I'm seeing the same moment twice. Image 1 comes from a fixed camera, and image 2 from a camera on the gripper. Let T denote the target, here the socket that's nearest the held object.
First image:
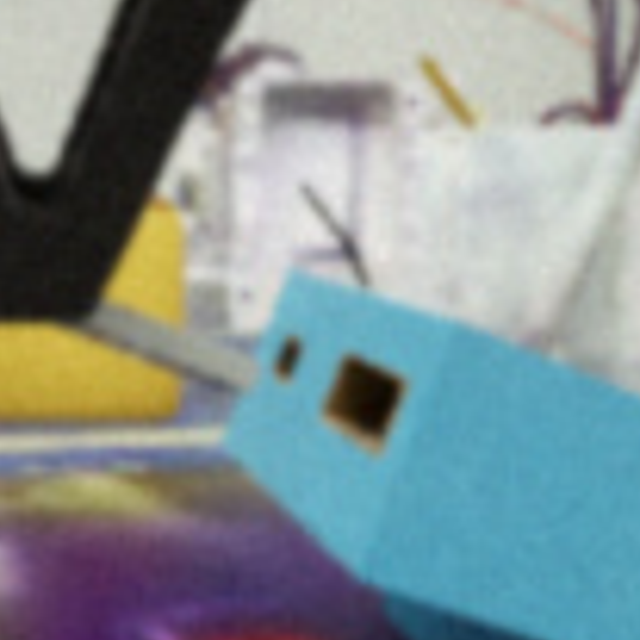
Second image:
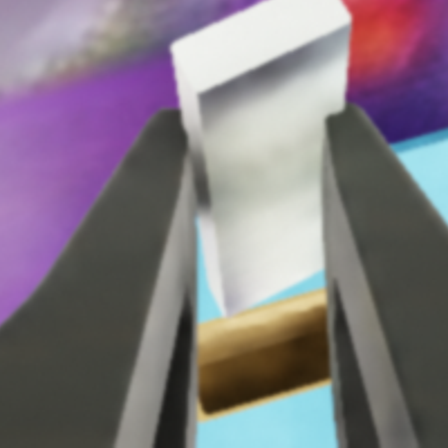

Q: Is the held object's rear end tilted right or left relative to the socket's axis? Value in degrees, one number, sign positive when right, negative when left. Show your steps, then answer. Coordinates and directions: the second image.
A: Leading end at (269,273)
50 mm back along its center line: (264,62)
If it were straight, that would be at (254,53)
The difference has a component of 9.7 px right
At about 12.97 px/mm, that's 9.7 / 12.97 = 0.7 mm
Its rear end leans asin(0.7 / 50) = 1° that way, so its leading end points left
Answer: 1
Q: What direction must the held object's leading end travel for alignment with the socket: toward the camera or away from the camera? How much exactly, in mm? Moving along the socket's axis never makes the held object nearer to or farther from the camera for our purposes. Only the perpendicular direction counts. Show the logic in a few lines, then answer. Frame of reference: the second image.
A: The second image: leading end at (269,273), socket at (267,352)
The first image: leading end at (239,376), socket at (361,400)
Let g be the gap along the axis, d the offset away from the second image's camera, and s the offset to the right in the second image
s ≈ 0.9 mm
In the second image it looks 8.1 mm out along the axis: 0.28 g + 0.96 d - 0.01 s = 8.1
In the first image it looks 16.5 mm out along the axis: 0.88 g + 0.13 d + 0.45 s = 16.5
Solving: g = 17.8 mm, d = 3.3 mm
Answer: Toward, 3.3 mm
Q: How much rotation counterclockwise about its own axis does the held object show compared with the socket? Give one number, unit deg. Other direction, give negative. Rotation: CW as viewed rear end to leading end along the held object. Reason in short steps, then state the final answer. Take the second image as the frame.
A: Across its leading end, its midline runs from (215,300) to (321,246)
Matched to the socket, that would run from (211,289) to (326,257)
So it's rolled about 11° counterclockwise
Answer: 11
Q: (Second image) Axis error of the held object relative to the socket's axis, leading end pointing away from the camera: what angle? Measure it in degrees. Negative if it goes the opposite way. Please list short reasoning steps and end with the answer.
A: If it were straight, the held object would be seen about 19° from end-on
It's seen about 18° from end-on
Its rear end leans 19 - 18 = 1° toward the camera, so its leading end points away from the camera
Answer: 1
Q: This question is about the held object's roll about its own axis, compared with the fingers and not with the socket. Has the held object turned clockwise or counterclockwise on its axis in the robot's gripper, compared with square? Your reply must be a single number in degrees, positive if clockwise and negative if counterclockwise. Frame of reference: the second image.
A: -26
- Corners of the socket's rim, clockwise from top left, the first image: (346,354), (404,382), (377,453), (322,416)
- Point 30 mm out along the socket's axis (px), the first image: (171,327)
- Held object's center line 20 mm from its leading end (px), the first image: (109,324)
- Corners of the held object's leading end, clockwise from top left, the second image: (206,282), (311,228), (332,264), (225,319)
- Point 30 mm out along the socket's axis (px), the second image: (260,264)
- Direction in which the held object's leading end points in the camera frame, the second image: [0.02, 0.56, 0.83]
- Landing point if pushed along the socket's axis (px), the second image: (272,323)
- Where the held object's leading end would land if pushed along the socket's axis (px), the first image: (348,418)
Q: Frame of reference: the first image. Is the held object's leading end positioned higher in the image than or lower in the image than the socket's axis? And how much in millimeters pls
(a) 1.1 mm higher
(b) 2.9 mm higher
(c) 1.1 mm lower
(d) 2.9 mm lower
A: d
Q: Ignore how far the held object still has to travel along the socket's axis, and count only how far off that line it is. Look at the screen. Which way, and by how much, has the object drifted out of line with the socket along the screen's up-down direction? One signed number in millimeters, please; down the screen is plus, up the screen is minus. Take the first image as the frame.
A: +2.9 mm
